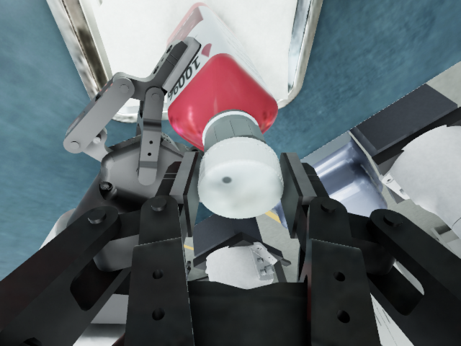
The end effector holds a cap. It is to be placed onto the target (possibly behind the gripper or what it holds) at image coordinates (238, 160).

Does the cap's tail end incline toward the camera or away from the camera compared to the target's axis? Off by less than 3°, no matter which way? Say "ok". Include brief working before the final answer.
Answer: If it were straight, the cap would be seen about 47° from end-on
It's seen about 42° from end-on
Its tail end leans 47 - 42 = 5° toward the camera, so its leading end points away from the camera
Answer: Toward
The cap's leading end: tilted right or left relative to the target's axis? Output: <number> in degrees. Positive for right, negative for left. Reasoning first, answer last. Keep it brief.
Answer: Leading end at (239, 168)
10 mm back along its center line: (240, 182)
If it were straight, that would be at (243, 183)
The difference has a component of 3.2 px left
At about 2.03 px/mm, that's 3.2 / 2.03 = 1.6 mm
Its tail end leans asin(1.6 / 10) = 9° that way, so its leading end points right
Answer: +9
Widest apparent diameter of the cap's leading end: 79 px
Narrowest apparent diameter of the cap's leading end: 59 px
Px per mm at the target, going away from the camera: 1.3
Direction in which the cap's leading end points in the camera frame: [0.00, -0.68, 0.73]
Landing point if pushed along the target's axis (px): (237, 160)
